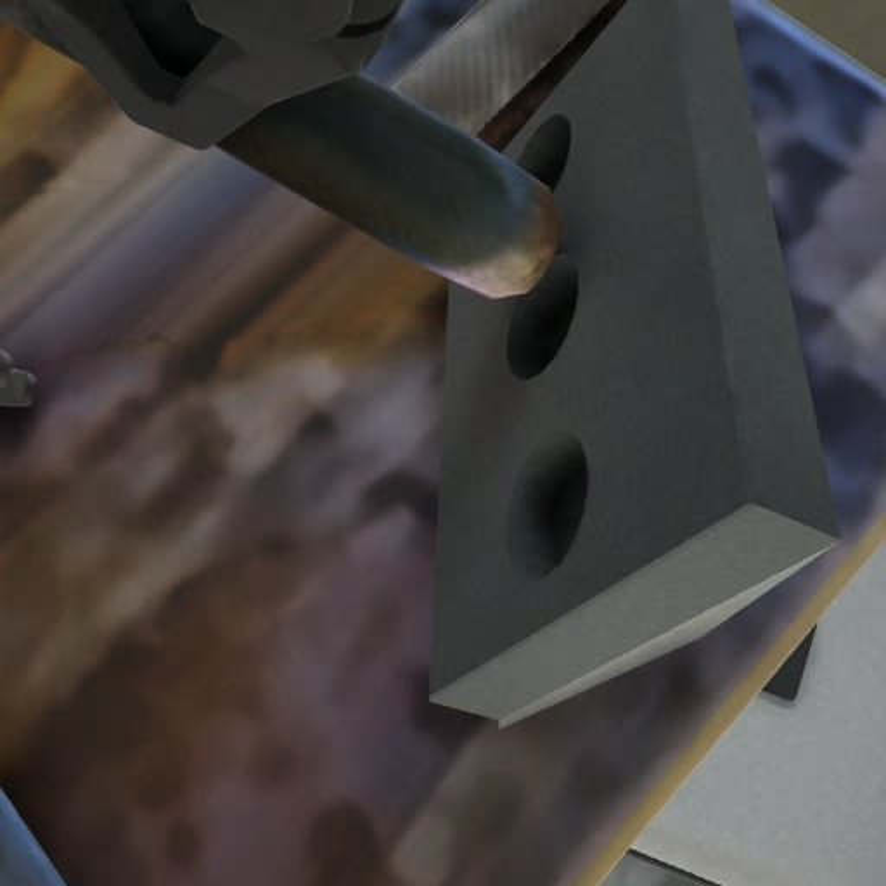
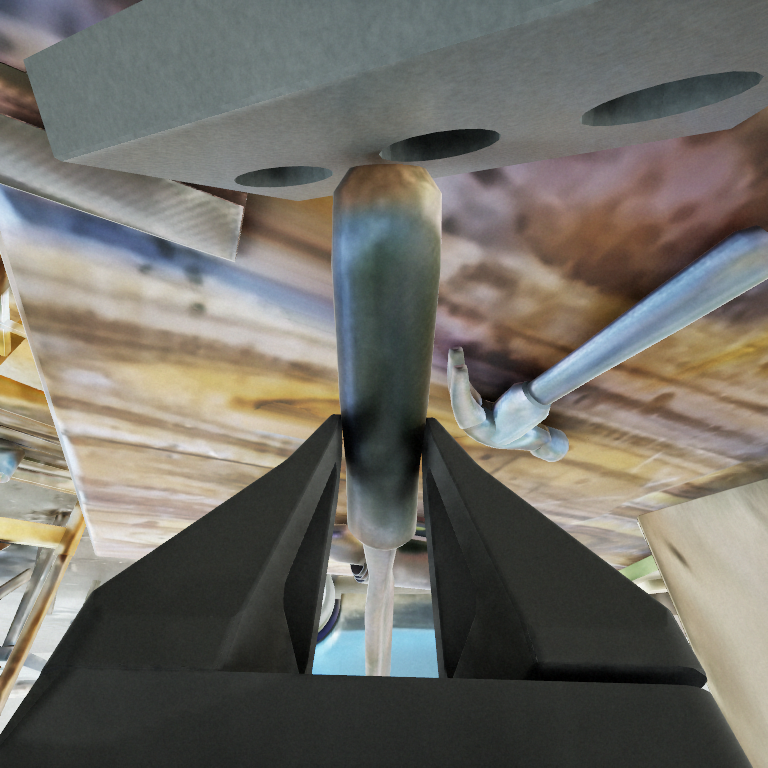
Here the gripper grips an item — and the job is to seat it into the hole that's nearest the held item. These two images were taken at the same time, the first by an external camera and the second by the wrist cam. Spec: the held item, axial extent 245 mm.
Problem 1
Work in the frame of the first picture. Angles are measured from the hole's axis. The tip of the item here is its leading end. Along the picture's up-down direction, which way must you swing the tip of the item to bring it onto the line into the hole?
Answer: Upward
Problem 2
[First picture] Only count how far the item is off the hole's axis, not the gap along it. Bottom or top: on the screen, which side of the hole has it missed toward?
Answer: top
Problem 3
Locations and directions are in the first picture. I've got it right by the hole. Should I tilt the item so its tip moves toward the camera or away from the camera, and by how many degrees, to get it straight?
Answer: Tip away from the camera, 5°
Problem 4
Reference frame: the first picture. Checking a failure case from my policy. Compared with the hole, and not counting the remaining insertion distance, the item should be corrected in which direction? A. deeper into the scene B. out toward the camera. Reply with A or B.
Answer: B
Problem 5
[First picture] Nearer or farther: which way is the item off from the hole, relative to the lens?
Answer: Farther
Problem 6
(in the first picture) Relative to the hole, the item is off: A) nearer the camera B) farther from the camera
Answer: B
